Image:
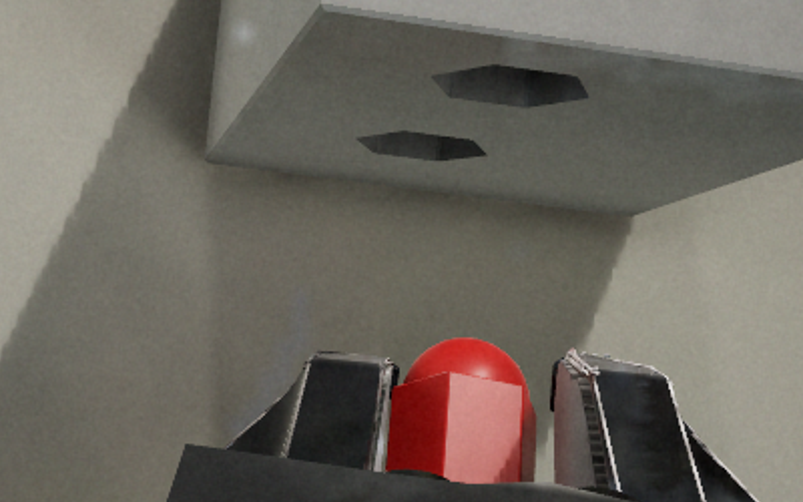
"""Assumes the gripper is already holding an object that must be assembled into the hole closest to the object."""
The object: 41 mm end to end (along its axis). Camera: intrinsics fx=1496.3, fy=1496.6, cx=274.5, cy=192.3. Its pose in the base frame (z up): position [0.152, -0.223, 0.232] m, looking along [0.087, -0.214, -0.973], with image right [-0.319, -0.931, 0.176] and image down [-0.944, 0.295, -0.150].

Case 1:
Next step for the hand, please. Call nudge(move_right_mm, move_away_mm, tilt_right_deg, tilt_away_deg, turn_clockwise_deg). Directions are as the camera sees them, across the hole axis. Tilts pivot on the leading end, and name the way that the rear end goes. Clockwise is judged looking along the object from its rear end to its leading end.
nudge(2.6, 5.7, -1, 20, 0)

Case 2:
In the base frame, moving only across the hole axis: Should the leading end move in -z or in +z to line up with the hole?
-z

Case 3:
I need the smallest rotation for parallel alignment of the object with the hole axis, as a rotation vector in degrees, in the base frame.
[-8, -18, 5]

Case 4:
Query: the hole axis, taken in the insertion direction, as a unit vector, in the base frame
[0.91, -0.41, 0.00]

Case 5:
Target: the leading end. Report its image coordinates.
[468, 343]

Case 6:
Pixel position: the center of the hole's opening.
[510, 87]

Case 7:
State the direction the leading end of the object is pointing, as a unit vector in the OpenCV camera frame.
[0.12, -0.86, 0.50]

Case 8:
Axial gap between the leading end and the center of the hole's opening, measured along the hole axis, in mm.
30.2 mm

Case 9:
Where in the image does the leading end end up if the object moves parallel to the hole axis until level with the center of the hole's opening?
[488, 73]
